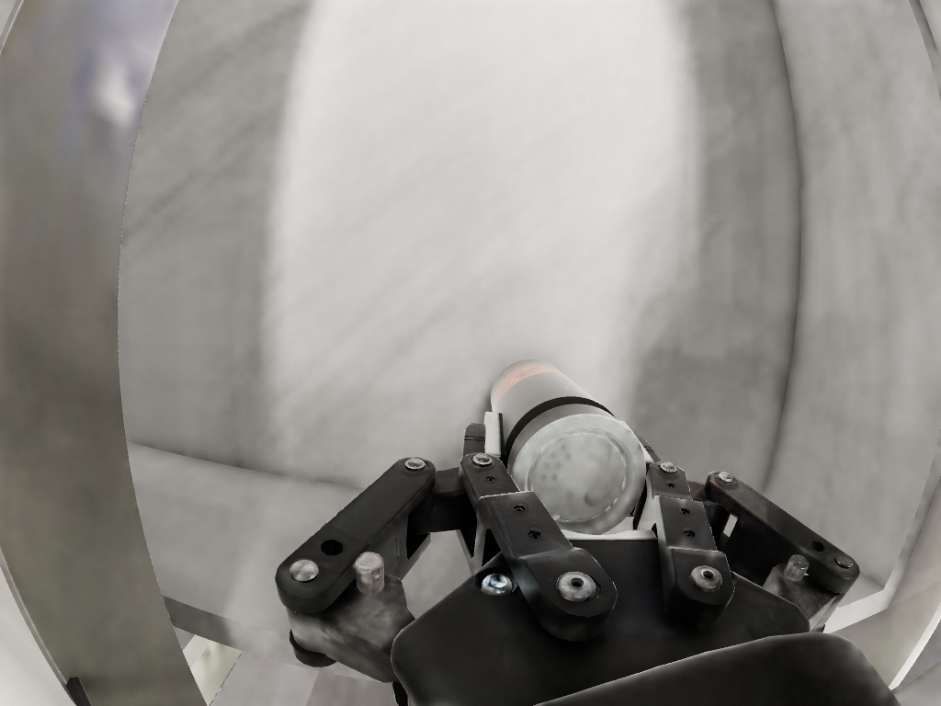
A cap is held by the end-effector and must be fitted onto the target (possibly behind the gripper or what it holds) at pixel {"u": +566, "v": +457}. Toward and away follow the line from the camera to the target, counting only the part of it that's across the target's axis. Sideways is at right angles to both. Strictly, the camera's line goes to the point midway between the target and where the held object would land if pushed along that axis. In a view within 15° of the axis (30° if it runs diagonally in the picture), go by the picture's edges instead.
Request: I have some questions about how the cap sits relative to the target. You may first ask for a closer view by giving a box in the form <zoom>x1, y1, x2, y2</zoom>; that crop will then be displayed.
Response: <zoom>450, 350, 660, 560</zoom>
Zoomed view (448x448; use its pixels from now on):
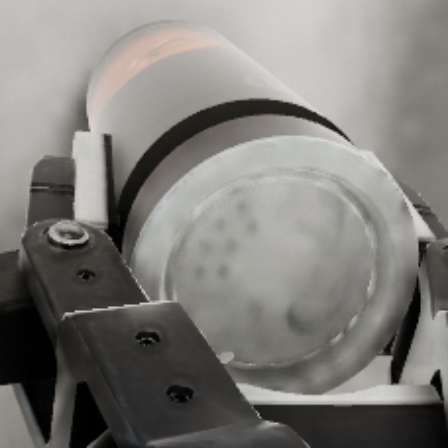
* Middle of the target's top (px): (248, 230)
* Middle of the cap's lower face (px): (259, 247)
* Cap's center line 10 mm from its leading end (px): (274, 275)
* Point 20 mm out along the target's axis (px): (280, 286)
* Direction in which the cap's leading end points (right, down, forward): [0.02, -0.12, 0.99]
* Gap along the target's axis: 3 mm
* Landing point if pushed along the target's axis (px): (255, 240)
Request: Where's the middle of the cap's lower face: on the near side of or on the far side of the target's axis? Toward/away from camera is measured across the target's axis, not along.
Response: Far side
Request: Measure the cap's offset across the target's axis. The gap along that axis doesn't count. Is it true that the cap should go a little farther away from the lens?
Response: No
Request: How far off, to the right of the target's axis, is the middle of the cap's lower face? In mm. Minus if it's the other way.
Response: 0
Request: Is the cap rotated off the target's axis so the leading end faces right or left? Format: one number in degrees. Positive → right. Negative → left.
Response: 0
